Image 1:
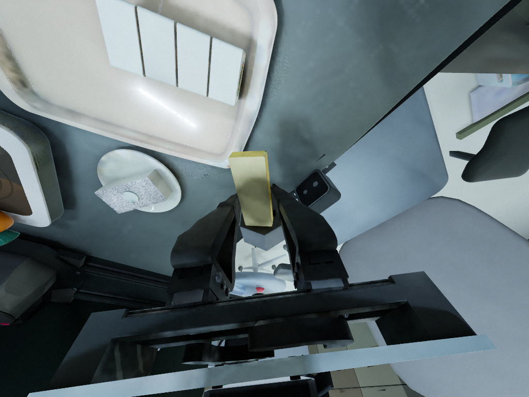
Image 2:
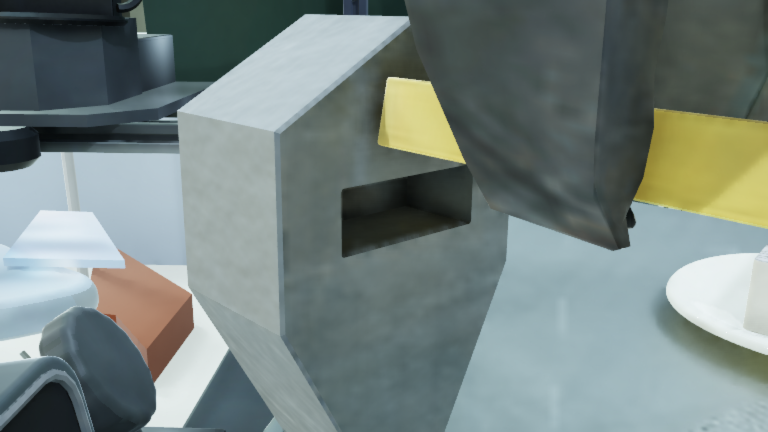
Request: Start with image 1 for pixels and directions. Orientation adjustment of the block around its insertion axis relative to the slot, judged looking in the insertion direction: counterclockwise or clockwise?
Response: counterclockwise

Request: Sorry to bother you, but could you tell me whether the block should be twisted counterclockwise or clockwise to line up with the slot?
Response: Counterclockwise

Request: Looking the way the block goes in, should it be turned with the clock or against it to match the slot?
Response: Against it

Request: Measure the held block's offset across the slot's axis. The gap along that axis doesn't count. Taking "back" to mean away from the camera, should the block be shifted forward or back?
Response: back

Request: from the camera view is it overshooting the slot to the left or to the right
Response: to the left

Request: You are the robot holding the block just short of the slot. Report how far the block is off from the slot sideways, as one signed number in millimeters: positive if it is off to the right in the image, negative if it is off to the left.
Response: -6 mm
